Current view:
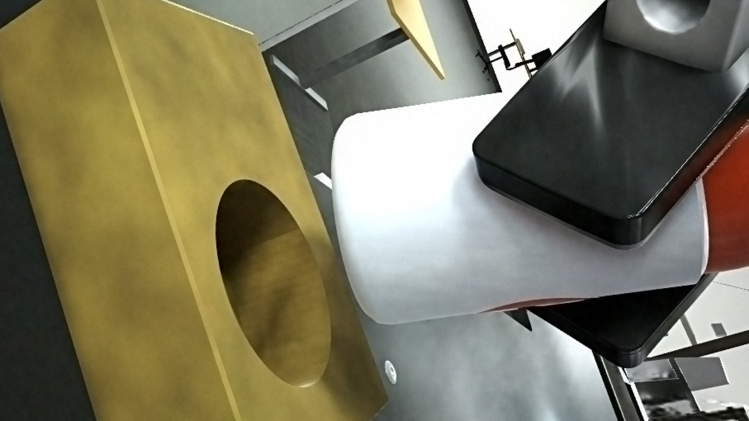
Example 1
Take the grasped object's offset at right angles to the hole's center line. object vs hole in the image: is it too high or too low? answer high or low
high

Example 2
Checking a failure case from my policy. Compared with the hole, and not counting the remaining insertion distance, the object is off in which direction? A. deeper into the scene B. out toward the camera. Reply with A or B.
A

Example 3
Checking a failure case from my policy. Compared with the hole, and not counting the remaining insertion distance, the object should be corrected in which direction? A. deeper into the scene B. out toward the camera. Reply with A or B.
B

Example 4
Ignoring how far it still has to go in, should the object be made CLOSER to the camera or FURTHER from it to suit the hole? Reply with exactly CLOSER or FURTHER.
CLOSER

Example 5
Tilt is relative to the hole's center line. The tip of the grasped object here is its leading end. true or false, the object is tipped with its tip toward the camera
true

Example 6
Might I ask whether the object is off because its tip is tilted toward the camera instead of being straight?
Yes

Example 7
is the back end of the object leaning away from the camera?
yes

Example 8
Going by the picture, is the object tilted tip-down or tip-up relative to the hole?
tip-up

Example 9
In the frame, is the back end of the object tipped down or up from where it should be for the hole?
down

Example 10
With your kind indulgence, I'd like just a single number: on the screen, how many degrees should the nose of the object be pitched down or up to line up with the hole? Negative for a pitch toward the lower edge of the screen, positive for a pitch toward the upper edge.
-12°
